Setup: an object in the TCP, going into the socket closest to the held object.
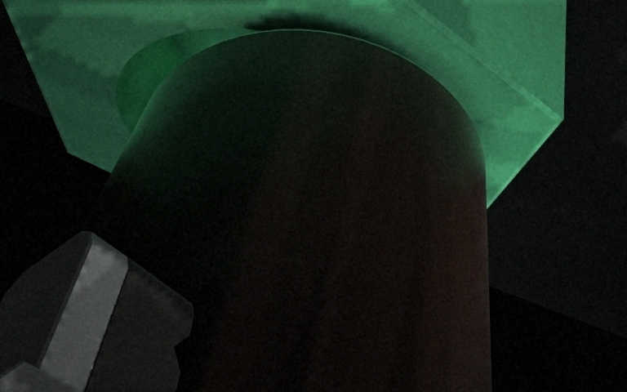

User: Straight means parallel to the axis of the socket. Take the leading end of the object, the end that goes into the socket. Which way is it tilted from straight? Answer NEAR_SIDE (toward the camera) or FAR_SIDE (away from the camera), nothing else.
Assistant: FAR_SIDE
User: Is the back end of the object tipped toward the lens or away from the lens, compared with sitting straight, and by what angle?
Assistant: Toward the lens, 15°
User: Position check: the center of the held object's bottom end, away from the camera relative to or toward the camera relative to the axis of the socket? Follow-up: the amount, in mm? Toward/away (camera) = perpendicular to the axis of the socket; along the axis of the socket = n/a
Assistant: toward, 11.9 mm
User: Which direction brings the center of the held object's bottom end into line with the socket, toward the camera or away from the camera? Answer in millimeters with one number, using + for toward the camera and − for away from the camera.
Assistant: -11.9
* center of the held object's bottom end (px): [307, 175]
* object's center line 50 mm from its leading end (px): [263, 361]
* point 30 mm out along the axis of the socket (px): [242, 241]
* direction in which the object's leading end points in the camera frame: [0.16, -0.73, 0.67]
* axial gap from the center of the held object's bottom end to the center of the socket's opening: 14.0 mm
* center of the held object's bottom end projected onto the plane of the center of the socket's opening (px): [318, 128]
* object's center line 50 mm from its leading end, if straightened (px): [258, 382]
